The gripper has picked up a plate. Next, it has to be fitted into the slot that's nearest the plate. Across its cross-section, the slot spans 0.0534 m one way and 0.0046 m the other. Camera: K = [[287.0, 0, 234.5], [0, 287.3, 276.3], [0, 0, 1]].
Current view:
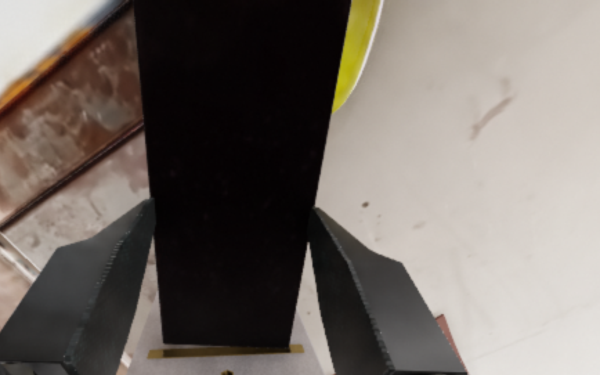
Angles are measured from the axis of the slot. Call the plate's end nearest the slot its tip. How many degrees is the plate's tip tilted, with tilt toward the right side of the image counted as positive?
-3°
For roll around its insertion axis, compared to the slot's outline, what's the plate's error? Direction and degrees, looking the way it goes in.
Clockwise 2°
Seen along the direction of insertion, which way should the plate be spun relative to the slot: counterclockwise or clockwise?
It should be spun counterclockwise.
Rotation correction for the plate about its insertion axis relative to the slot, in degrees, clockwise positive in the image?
-2
